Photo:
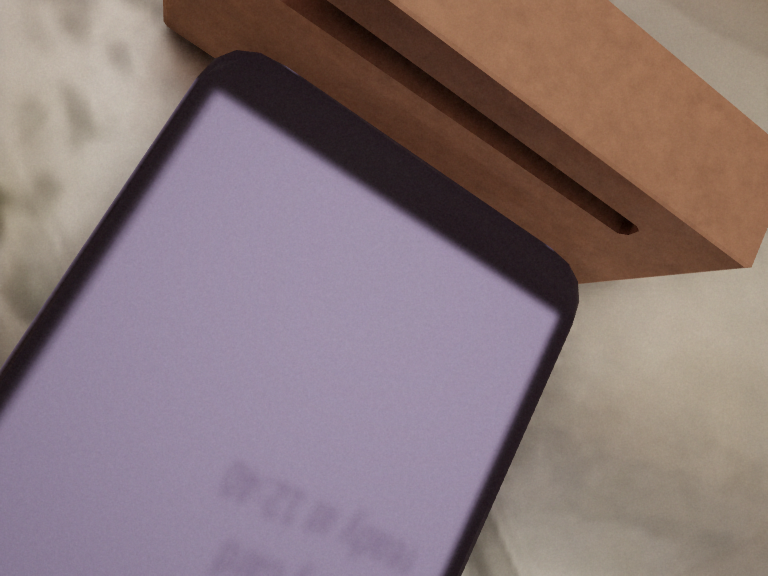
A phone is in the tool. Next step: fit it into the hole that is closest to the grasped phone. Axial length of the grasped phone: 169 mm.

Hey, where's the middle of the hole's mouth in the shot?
(458, 112)

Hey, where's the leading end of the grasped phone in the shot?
(423, 167)

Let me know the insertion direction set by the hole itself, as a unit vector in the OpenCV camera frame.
[0.47, -0.86, 0.20]

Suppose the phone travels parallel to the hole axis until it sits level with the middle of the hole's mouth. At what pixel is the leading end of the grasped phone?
(447, 123)

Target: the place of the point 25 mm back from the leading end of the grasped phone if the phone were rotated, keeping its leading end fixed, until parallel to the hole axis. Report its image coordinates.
(353, 294)

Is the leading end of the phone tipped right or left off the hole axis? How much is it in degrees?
0.3° left

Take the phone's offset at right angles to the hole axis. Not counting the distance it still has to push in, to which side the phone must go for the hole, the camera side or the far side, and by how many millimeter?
To the camera side, 4.9 mm.

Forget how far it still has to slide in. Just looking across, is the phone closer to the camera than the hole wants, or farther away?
farther away

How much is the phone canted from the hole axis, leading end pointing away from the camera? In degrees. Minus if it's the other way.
1.7

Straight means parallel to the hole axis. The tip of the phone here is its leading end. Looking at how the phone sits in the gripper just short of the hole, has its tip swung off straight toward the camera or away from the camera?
Its tip has swung 1.7° away from the camera.
